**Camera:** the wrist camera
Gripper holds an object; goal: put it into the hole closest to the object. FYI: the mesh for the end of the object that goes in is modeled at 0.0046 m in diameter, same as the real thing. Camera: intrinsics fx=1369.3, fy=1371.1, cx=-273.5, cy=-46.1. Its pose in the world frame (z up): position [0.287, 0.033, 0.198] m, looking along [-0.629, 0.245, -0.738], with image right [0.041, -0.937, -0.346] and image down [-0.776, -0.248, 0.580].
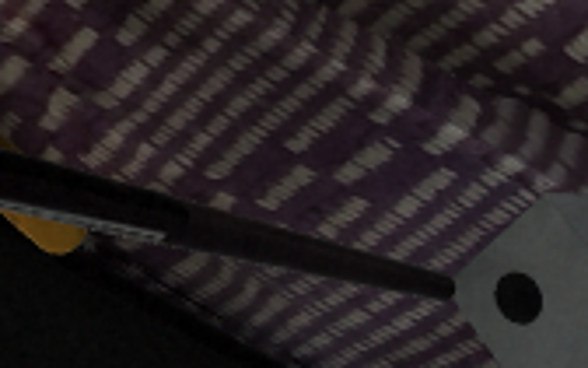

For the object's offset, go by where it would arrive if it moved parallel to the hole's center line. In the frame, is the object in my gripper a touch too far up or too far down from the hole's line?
up

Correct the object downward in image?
Yes

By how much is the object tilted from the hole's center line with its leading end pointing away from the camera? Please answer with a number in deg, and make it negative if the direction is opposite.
10

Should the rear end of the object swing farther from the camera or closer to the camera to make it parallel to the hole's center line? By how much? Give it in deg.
Farther, 10°

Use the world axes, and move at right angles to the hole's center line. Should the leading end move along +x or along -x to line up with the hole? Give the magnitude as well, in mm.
+x, 4 mm

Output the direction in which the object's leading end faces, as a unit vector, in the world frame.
[-0.49, -0.70, -0.51]

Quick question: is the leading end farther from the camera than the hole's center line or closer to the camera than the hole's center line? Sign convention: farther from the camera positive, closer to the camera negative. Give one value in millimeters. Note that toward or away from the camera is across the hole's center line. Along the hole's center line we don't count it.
6

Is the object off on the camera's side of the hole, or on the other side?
the other side

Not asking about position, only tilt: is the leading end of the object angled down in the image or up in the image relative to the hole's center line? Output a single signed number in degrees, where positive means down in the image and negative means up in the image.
7

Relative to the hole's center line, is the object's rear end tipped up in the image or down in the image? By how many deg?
Up, 7°

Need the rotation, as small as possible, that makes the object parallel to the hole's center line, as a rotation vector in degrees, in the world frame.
[-1, -7, 10]

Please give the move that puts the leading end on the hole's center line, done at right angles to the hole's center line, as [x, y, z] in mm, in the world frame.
[3.7, -3.6, 3.0]

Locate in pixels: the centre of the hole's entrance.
(518, 298)

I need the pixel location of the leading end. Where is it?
(447, 288)

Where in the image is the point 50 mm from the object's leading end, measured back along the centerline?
(181, 223)

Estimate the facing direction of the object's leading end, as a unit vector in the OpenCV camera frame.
[0.81, 0.26, 0.52]

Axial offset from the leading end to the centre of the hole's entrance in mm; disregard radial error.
4 mm

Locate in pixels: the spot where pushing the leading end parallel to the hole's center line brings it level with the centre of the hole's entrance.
(472, 288)

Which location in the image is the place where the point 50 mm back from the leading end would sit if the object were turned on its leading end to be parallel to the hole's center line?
(118, 284)
